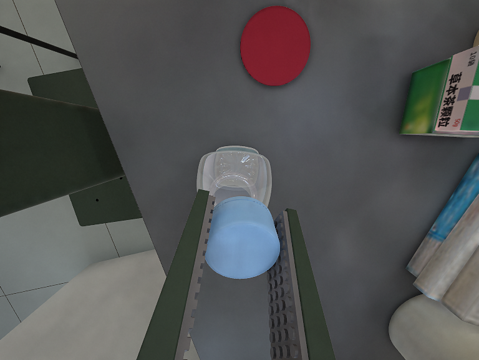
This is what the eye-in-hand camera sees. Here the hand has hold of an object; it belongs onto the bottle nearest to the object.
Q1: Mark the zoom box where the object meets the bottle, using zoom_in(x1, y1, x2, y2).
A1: zoom_in(120, 140, 270, 290)
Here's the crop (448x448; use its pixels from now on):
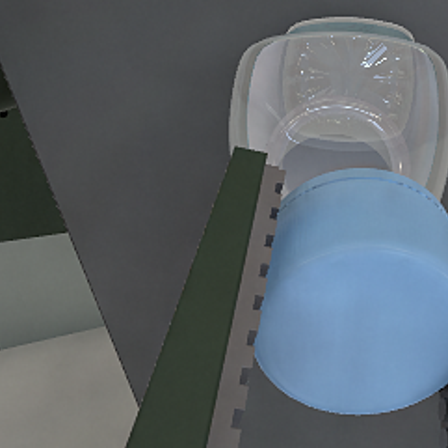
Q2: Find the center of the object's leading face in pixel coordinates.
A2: (358, 250)
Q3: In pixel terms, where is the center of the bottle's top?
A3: (336, 169)
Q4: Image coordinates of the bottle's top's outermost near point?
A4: (341, 96)
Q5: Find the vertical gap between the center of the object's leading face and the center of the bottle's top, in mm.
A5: 38.0 mm
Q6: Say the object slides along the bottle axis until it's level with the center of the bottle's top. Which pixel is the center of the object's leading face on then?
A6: (358, 177)
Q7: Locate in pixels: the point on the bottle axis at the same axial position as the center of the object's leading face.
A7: (327, 240)
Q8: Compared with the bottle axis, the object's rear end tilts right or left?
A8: right
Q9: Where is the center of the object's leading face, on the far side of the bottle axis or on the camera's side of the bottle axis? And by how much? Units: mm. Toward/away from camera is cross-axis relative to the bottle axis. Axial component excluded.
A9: far side, 1.4 mm
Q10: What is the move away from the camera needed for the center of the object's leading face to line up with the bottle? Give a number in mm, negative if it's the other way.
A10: -1.4
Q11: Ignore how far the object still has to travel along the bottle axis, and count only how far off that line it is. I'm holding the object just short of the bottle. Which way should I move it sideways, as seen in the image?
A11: Left.
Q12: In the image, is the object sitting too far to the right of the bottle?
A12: Yes
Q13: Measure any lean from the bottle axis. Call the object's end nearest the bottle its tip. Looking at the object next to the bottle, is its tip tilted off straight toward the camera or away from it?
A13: Its tip is tilted off toward the camera.
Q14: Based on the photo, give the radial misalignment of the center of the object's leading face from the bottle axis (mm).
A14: 5.4 mm
